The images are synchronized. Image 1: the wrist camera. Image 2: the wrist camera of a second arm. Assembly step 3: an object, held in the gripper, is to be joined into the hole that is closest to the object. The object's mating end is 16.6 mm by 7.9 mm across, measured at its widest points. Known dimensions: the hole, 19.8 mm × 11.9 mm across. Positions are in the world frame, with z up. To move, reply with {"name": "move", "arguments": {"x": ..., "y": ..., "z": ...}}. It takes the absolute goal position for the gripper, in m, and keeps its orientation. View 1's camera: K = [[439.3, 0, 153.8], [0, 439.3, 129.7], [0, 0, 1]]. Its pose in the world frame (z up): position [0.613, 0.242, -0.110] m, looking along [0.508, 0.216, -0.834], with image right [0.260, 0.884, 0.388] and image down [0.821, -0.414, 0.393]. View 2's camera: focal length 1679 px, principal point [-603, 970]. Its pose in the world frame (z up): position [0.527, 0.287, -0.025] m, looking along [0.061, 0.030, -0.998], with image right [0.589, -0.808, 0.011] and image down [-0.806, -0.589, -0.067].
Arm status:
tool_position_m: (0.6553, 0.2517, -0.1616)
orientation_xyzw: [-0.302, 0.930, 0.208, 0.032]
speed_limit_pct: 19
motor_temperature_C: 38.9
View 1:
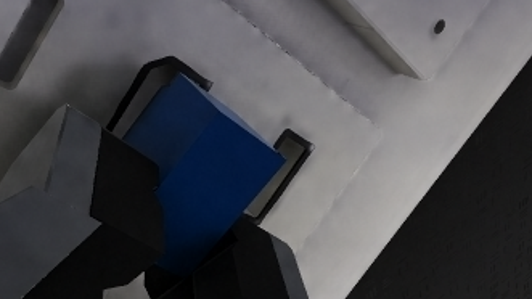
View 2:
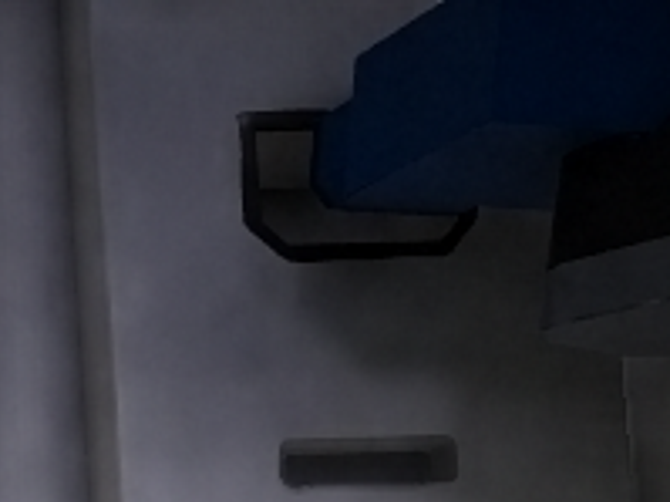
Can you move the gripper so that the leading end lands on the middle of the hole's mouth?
{"name": "move", "arguments": {"x": 0.6560, "y": 0.2528, "z": -0.1662}}
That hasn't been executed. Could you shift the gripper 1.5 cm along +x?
{"name": "move", "arguments": {"x": 0.6703, "y": 0.2517, "z": -0.1616}}
